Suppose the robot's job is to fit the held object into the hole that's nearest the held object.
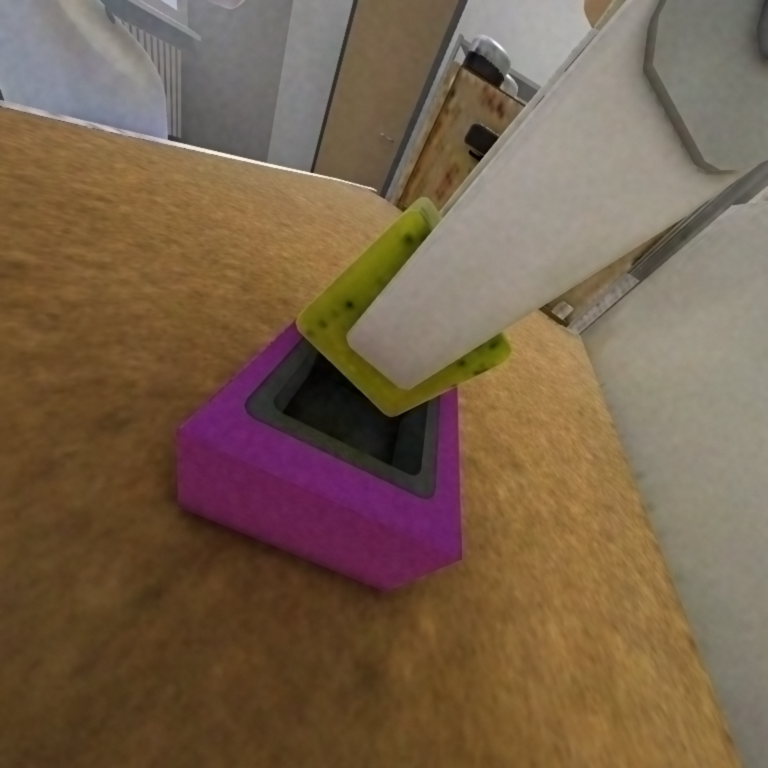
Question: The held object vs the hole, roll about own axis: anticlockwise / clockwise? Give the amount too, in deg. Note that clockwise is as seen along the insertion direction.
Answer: 1° anticlockwise

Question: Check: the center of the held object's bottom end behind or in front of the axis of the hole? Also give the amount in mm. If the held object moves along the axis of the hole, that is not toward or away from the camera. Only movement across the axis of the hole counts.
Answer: 8.3 mm behind

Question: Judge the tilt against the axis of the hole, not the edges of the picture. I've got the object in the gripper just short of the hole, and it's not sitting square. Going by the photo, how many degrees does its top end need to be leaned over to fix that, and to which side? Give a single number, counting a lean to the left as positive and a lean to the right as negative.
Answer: 22°

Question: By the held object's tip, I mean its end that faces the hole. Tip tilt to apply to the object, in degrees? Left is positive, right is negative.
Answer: -22°

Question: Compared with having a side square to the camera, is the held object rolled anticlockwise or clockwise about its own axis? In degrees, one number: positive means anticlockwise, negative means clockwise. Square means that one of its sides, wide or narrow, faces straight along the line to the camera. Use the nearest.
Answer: +15
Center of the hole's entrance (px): [367, 391]
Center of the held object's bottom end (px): [360, 344]
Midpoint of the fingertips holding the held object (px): [392, 325]
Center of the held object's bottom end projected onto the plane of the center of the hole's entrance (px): [350, 362]
